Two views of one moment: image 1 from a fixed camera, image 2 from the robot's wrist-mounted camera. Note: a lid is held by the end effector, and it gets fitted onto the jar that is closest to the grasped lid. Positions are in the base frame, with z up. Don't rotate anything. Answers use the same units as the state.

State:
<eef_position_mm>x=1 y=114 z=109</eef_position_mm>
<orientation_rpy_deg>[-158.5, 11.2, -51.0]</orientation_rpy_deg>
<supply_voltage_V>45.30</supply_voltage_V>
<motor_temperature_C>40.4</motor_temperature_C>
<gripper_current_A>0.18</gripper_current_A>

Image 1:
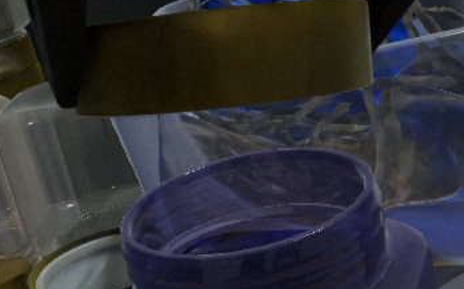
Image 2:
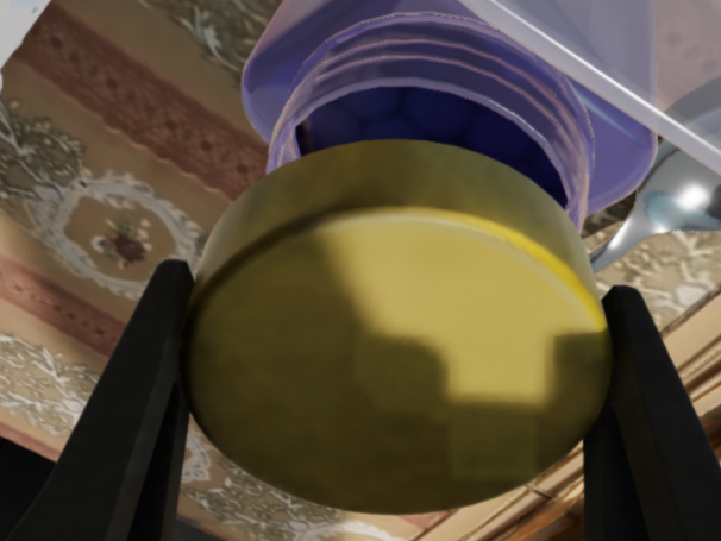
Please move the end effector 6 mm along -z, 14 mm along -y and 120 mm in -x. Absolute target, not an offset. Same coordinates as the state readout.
x=-119 y=100 z=103
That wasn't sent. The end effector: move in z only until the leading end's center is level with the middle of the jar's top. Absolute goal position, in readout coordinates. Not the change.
x=1 y=114 z=88
